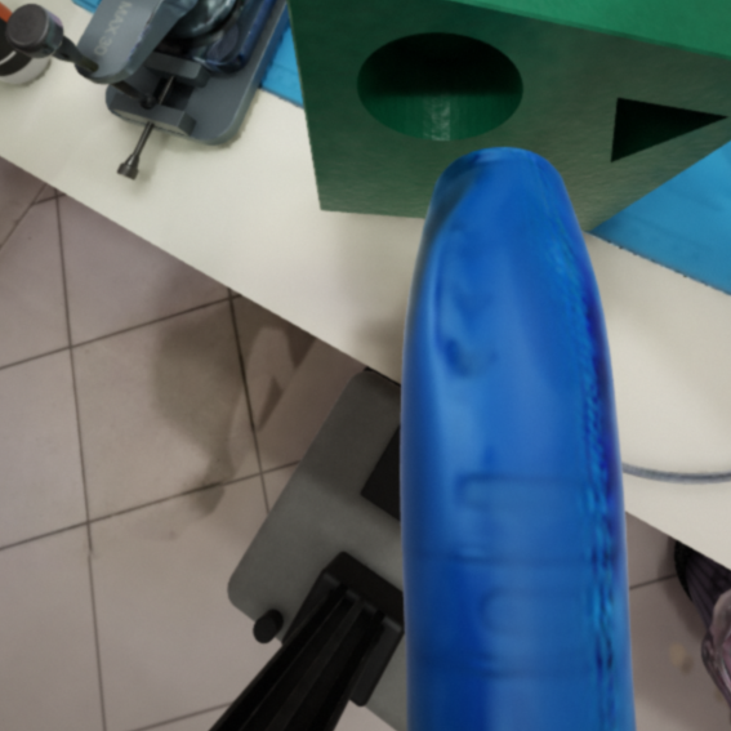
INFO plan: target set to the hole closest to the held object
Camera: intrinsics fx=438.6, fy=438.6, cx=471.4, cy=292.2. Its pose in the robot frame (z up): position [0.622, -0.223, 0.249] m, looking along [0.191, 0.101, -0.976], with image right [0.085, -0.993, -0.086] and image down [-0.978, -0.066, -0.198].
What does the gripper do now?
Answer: Tilt the held object's back end 10° farther from the camera, pivoting on its leading end. Shift the held object 13.2 mm left and 1.8 mm closer to the camera. Then guide it straight in.
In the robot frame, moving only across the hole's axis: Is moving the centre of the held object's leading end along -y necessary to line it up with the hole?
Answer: no
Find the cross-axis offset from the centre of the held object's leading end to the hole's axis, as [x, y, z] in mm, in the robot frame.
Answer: [-1.4, 12.9, 2.9]
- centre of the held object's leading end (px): (497, 183)
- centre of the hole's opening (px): (441, 96)
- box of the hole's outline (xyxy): [357, 32, 522, 140]
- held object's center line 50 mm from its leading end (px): (506, 397)
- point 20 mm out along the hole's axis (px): (441, 172)
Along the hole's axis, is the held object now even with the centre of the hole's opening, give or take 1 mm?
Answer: no
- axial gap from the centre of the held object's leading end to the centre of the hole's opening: 22.3 mm
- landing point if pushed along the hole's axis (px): (494, 99)
